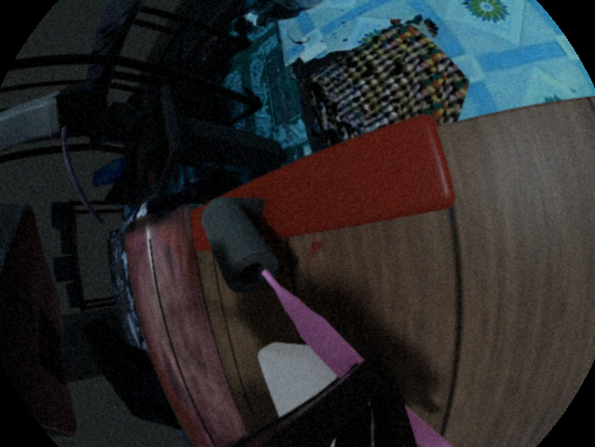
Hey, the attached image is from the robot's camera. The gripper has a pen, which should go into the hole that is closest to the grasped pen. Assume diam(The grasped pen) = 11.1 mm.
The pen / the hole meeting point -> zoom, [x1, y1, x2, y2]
[210, 200, 350, 340]
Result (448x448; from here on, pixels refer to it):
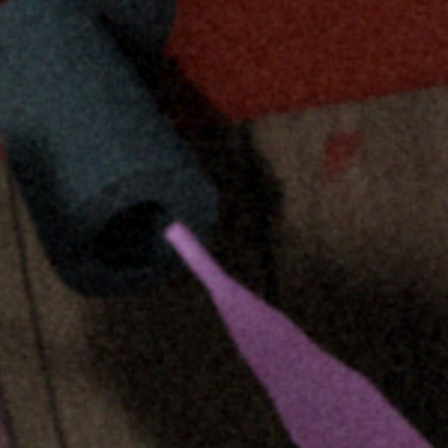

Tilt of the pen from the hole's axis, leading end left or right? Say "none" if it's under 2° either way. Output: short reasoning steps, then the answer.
Leading end at (174, 229)
30 mm back along its center line: (329, 410)
If it were straight, that would be at (298, 418)
The difference has a component of 33.0 px right
At about 9.01 px/mm, that's 33.0 / 9.01 = 3.7 mm
Its tail end leans asin(3.7 / 30) = 7° that way, so its leading end points left
Final answer: left

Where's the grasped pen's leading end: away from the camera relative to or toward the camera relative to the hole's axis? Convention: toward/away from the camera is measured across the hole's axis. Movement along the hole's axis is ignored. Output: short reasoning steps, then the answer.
Leading end at (174, 229), hole at (138, 237)
Gap along the axis ≈ 4.3 mm
Pushed straight in, it lands at (160, 207)
Its miss has a component of 14.7 px toward the camera
Scale that way ≈ 4.65 px/mm
Offset = 14.7 / 4.65 = 3.2 mm
Final answer: toward

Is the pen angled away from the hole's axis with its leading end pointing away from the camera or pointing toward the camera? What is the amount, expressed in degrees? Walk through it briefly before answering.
If it were straight, the pen would be seen about 53° from end-on
It's seen about 67° from end-on
Its tail end leans 67 - 53 = 14° away from the camera, so its leading end points toward the camera
Final answer: toward, 14°
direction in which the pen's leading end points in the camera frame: [-0.64, -0.63, 0.44]
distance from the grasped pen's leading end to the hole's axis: 5.5 mm
